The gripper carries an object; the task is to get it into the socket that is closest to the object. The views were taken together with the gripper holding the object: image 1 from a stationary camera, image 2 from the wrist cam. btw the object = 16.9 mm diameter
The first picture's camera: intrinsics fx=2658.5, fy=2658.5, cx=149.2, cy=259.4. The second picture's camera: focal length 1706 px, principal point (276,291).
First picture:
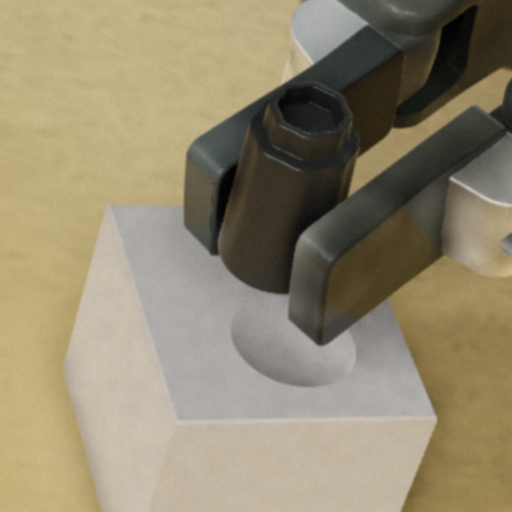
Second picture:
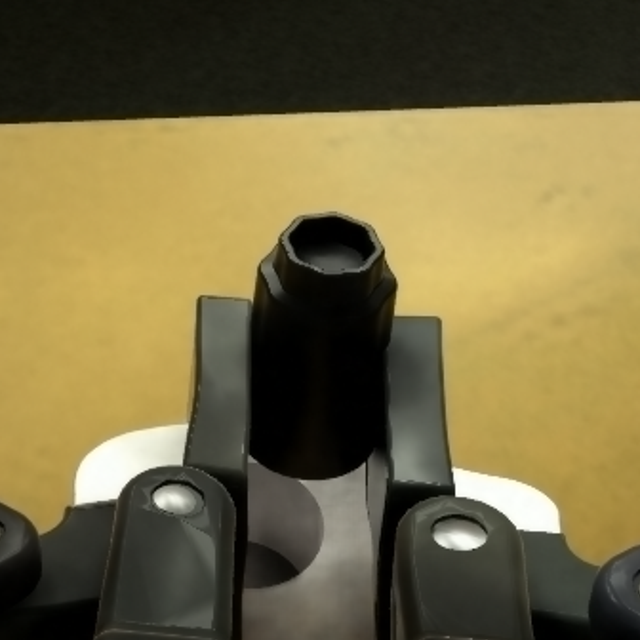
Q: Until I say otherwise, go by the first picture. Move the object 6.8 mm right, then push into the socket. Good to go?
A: Not yet. Tilt the object's tail end 3 degrees right and 6 degrees to the far side, pivoting on its bottom. Then make that move, and guide it straight in.
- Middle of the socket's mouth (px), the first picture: (293,341)
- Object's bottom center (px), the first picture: (274,252)
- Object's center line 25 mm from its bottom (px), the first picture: (305,130)
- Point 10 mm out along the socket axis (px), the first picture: (309,292)
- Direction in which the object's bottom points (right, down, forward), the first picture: [-0.14, 0.68, 0.72]
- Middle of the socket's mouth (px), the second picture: (247,523)
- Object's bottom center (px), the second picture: (307,430)
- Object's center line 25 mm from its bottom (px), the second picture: (328,271)
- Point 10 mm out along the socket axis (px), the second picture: (254,475)
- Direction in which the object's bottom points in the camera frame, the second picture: [-0.08, 0.76, 0.65]
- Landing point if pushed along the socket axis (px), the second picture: (294,504)
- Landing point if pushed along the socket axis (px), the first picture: (250,326)
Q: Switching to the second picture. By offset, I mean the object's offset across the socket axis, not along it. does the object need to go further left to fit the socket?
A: yes
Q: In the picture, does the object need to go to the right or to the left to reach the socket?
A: It needs to go to the left.
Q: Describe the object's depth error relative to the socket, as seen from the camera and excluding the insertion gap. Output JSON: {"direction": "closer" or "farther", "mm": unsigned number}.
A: {"direction": "farther", "mm": 4.0}
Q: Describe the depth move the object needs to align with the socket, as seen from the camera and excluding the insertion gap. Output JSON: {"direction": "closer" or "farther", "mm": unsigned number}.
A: {"direction": "closer", "mm": 4.0}
